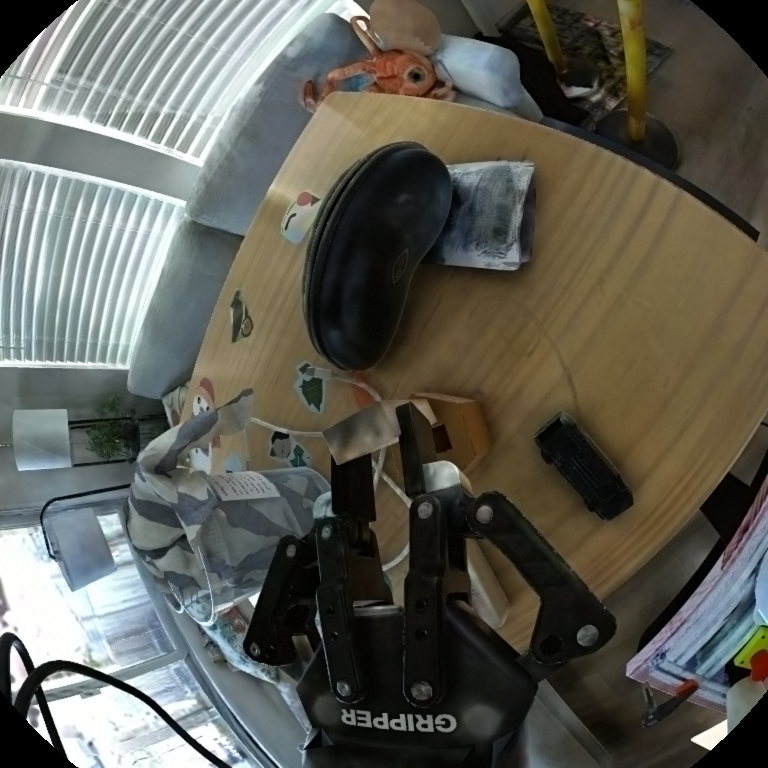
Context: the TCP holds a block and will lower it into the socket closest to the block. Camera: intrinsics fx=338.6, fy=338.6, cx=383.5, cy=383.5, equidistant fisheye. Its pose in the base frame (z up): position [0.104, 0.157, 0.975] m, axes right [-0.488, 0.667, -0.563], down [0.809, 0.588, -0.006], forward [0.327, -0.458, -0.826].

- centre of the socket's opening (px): [427, 443]
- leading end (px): [412, 420]
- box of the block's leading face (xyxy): [387, 398, 437, 441]
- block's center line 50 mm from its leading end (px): [381, 428]
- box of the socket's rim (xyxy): [403, 422, 452, 462]
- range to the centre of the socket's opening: 19.8 cm
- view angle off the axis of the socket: 28 degrees
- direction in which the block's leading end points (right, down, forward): [0.35, 0.04, 0.94]
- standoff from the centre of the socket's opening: 6.5 mm
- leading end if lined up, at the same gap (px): [422, 444]
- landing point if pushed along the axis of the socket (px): [417, 419]

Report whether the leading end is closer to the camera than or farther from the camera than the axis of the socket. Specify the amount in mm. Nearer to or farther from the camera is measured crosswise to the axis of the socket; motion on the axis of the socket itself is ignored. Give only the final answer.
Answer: farther, 2.6 mm

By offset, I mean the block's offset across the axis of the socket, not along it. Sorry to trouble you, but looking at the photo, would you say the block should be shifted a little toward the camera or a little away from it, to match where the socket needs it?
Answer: toward

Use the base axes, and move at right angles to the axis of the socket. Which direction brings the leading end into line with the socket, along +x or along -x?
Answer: +x

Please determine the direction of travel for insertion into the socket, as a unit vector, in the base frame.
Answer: [0.00, 0.00, -1.00]

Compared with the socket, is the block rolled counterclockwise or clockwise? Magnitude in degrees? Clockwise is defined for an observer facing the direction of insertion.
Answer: counterclockwise, 8 degrees

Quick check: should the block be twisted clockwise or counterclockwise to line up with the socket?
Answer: clockwise

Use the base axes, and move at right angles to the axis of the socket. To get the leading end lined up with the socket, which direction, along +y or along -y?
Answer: +y

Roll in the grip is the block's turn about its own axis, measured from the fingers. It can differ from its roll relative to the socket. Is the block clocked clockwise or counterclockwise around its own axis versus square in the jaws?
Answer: counterclockwise

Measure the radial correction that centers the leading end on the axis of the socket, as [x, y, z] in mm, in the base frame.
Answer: [7.0, 13.2, 0.0]

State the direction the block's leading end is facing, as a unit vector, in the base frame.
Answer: [0.17, -0.18, -0.97]

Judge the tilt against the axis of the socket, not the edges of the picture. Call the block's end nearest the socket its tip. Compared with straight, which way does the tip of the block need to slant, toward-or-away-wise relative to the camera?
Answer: Toward the camera
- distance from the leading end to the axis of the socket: 14.9 mm
